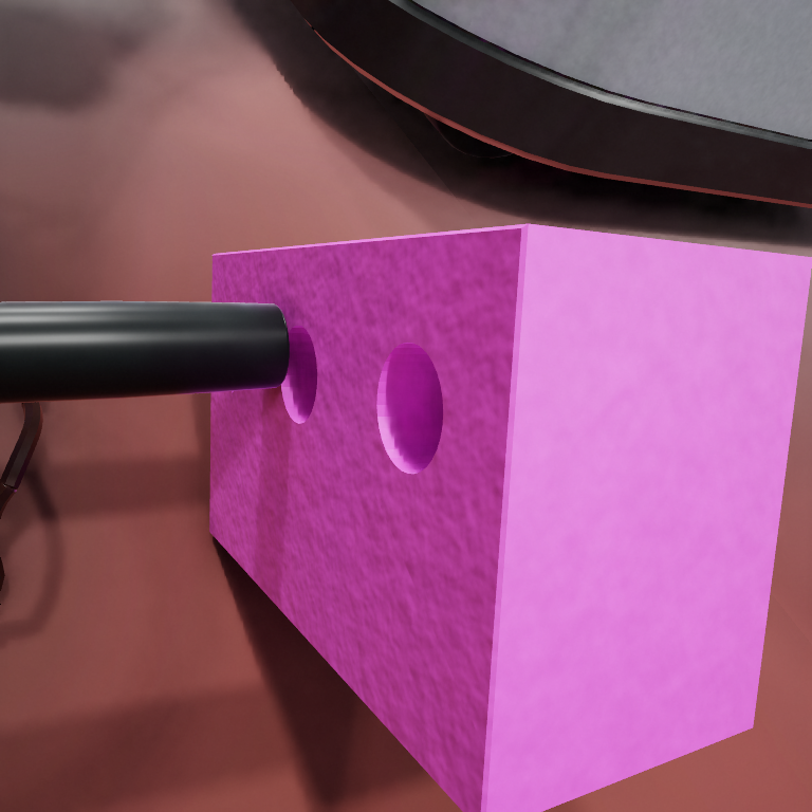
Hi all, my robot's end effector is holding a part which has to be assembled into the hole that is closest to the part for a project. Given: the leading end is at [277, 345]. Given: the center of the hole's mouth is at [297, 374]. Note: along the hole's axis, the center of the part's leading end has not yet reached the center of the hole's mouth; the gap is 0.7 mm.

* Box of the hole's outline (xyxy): [280, 324, 317, 423]
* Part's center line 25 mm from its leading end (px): [166, 348]
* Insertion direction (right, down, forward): [0.87, -0.03, 0.50]
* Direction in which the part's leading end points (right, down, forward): [0.89, -0.06, 0.46]
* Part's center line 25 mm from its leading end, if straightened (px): [167, 344]
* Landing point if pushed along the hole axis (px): [279, 345]
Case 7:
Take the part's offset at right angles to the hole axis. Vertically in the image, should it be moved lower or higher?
Lower
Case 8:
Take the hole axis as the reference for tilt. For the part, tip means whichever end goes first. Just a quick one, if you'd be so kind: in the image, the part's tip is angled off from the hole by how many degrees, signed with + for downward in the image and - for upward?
-2°
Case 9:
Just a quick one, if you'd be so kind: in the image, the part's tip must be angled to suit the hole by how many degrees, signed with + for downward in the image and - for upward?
+2°
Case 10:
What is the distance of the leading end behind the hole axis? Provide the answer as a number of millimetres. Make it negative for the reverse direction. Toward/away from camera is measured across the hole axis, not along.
11.2
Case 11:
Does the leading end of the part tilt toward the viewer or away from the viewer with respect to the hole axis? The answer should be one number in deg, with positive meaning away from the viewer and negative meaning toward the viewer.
-3
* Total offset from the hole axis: 13.0 mm
